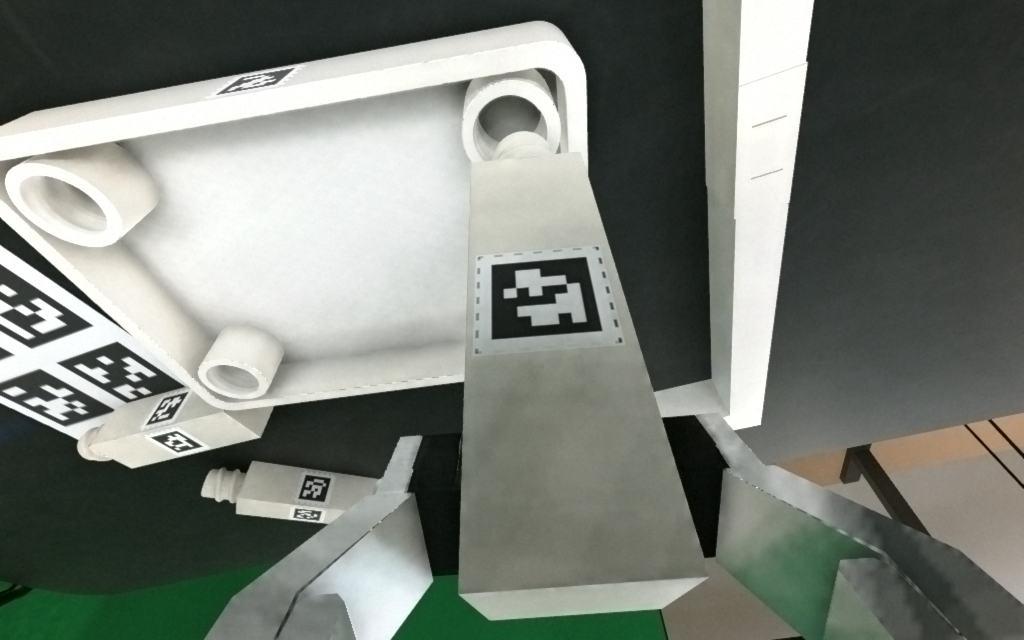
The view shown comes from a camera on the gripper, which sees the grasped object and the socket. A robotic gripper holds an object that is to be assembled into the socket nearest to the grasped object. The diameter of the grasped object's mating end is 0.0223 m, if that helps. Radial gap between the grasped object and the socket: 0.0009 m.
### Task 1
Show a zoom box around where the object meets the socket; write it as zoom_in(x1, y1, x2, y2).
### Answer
zoom_in(310, 0, 660, 350)
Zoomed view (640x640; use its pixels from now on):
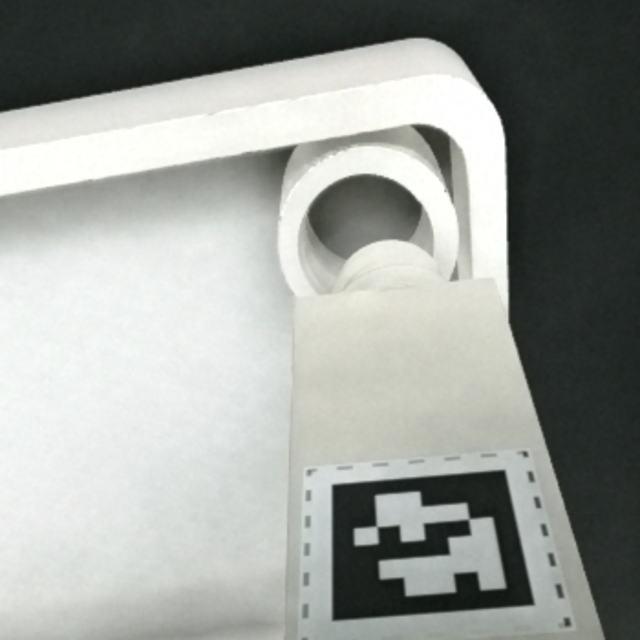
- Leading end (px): [389, 291]
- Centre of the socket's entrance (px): [366, 247]
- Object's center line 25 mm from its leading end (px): [398, 369]
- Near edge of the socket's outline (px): [355, 174]
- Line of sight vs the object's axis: 29 degrees
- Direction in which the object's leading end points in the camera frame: [-0.05, -0.76, 0.65]
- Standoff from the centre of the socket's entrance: 2 mm
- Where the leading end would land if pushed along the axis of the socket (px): [388, 285]
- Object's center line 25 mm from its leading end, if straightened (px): [399, 356]
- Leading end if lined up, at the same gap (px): [366, 252]
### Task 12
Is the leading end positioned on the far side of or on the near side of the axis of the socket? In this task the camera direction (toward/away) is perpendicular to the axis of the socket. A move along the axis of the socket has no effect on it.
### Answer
Far side
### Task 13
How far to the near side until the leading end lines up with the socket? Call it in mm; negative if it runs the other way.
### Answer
8
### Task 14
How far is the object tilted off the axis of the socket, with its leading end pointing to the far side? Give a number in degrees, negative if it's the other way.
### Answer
-6
